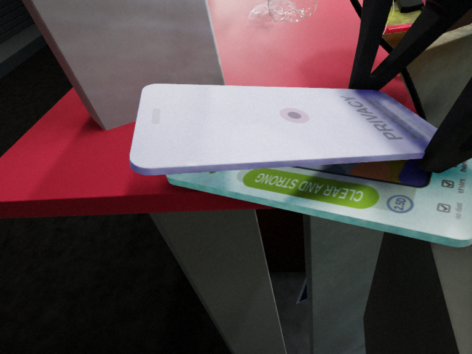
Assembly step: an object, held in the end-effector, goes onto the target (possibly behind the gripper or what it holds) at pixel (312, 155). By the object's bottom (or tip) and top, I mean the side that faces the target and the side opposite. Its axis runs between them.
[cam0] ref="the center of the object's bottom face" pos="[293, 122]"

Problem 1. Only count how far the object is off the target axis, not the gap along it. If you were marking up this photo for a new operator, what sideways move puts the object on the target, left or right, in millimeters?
Right, 9.2 mm
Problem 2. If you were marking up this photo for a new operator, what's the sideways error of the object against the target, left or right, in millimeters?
Left, 9.2 mm
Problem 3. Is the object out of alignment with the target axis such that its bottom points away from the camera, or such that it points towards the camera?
Towards
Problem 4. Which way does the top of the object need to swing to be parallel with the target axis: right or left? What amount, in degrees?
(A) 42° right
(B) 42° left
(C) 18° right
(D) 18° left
D
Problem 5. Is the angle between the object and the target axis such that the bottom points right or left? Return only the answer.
Left
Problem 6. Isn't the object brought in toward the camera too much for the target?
Yes
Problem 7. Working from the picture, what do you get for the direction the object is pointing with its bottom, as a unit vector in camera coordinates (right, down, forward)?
[-0.13, 0.76, 0.64]
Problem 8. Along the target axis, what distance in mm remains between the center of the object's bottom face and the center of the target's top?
27.5 mm
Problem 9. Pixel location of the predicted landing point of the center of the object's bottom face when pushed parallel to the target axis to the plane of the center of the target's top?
[295, 164]
